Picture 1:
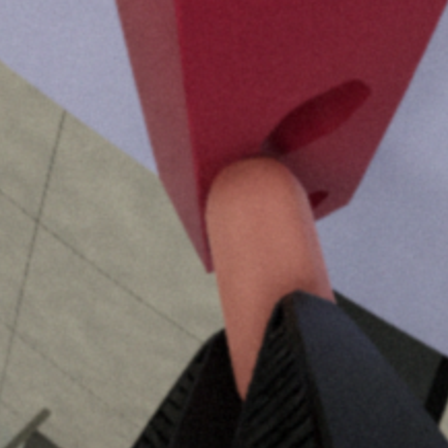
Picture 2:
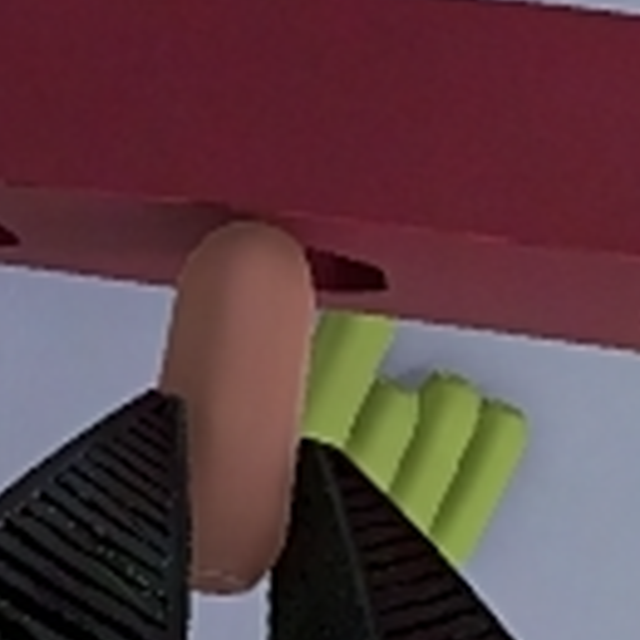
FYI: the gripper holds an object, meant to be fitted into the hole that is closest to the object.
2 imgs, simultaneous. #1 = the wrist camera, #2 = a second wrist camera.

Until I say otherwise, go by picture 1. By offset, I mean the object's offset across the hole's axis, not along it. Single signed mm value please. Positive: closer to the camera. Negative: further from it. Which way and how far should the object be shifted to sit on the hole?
1.4
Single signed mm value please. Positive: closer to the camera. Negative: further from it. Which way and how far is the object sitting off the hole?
-1.4
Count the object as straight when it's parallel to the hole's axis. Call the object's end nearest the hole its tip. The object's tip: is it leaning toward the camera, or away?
away
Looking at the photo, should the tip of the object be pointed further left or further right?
It should be pointed further left.
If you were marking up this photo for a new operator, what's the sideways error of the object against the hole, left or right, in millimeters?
Left, 17.5 mm
